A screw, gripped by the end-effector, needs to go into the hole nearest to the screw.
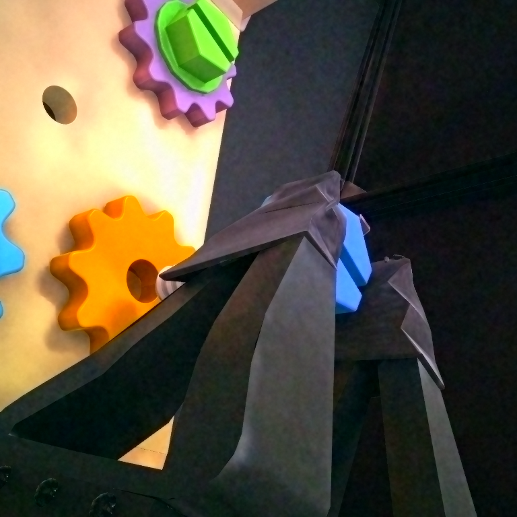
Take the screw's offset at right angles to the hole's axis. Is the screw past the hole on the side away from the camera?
No
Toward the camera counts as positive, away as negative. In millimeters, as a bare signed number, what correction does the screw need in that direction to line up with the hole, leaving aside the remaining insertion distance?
-2.7
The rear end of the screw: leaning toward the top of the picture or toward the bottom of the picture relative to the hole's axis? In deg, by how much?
1° down
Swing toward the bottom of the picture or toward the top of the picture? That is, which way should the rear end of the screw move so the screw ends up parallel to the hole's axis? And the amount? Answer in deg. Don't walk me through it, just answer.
1° up
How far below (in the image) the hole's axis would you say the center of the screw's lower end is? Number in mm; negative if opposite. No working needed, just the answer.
2.6
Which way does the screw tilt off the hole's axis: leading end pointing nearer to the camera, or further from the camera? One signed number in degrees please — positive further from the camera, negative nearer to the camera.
2
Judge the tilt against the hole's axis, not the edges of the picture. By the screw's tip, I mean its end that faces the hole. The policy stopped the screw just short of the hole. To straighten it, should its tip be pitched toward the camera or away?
Its tip should be pitched toward the camera.
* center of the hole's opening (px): (144, 281)
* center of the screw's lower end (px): (167, 284)
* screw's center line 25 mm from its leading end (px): (231, 272)
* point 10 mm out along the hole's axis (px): (166, 275)
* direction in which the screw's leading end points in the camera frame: [-0.77, 0.16, 0.62]
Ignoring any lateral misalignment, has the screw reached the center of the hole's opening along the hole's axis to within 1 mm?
no
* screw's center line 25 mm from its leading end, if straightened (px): (232, 270)
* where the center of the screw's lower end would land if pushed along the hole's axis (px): (139, 290)
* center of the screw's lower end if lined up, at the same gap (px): (172, 274)
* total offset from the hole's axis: 3.7 mm
